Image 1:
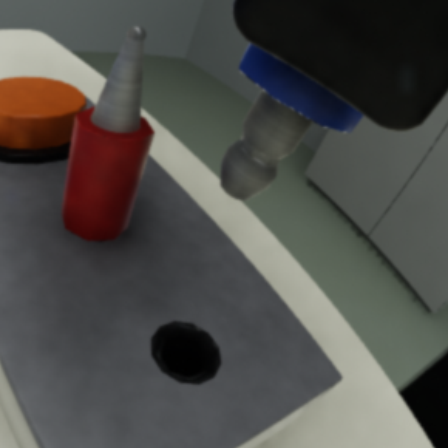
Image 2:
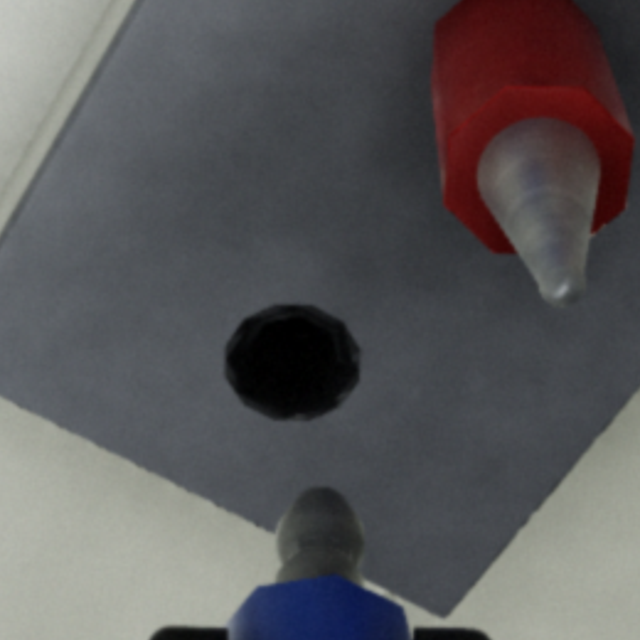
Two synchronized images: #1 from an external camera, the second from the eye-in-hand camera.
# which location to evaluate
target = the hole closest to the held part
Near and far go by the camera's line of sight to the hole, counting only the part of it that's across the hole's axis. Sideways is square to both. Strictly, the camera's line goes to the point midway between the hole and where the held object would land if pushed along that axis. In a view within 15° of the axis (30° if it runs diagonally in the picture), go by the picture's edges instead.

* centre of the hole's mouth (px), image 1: [186, 351]
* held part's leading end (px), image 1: [234, 190]
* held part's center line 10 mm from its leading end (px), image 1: [266, 139]
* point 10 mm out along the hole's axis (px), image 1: [203, 322]
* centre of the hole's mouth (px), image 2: [292, 363]
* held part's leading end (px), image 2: [320, 505]
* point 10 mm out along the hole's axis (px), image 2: [290, 411]
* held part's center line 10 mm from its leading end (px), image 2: [319, 579]
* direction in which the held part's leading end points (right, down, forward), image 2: [0.04, -0.61, 0.79]
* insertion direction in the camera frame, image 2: [0.03, -0.53, 0.85]
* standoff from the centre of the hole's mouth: 35 mm
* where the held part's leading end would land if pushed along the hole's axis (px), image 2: [324, 319]
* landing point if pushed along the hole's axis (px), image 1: [169, 326]

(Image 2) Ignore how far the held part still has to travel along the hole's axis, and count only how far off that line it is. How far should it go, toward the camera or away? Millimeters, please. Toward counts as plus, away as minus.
-6 mm

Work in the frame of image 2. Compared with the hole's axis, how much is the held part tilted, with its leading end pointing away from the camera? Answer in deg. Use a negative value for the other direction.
-6
